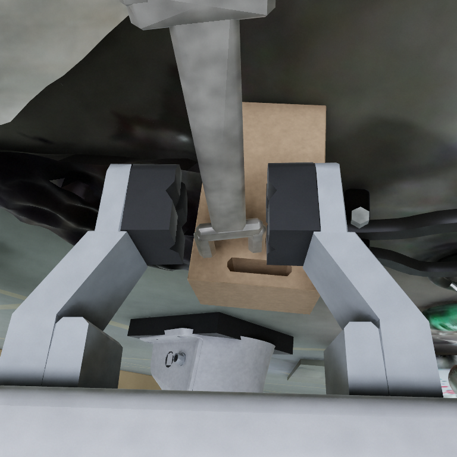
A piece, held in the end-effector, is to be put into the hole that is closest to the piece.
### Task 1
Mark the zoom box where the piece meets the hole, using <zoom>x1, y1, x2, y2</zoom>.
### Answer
<zoom>120, 120, 360, 360</zoom>
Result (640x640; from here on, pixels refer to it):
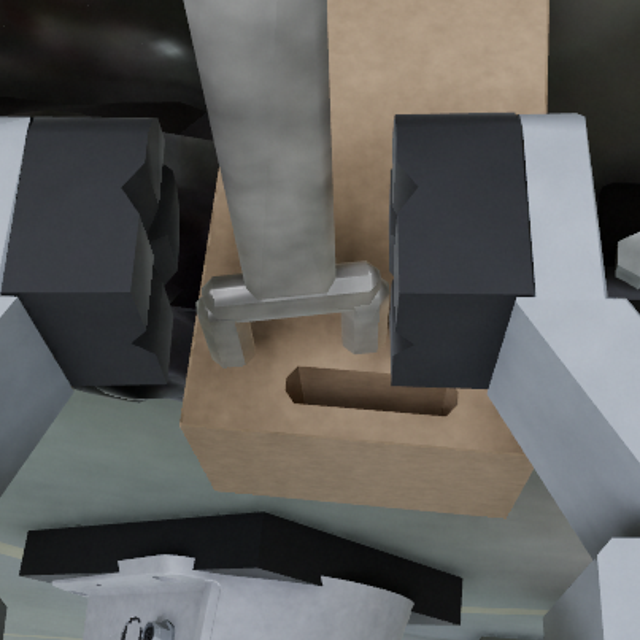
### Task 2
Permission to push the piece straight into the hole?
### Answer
No. Roll the piece 11° clockwise, as seen from its back end. Move the piece 8 mm to the right and 2 mm toward the viewer. Then slide it straight in.
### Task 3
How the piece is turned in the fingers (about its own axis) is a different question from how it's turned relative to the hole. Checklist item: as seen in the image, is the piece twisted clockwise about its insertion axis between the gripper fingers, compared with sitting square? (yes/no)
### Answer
No
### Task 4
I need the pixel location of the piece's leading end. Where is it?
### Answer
x=299, y=349
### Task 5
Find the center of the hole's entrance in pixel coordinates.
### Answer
x=371, y=390
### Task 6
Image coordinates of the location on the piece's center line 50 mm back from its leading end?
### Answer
x=269, y=106
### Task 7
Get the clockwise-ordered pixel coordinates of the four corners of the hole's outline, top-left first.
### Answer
x=287, y=365, x=458, y=379, x=456, y=417, x=283, y=402
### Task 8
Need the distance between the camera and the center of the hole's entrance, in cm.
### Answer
13.7 cm
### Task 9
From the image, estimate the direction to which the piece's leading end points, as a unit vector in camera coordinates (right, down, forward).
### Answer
[0.05, 0.41, 0.91]
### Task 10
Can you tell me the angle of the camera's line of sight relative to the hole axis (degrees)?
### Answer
18°
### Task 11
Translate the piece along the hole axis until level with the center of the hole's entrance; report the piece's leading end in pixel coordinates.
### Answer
x=304, y=381
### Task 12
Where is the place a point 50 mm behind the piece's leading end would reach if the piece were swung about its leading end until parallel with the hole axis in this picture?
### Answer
x=260, y=112
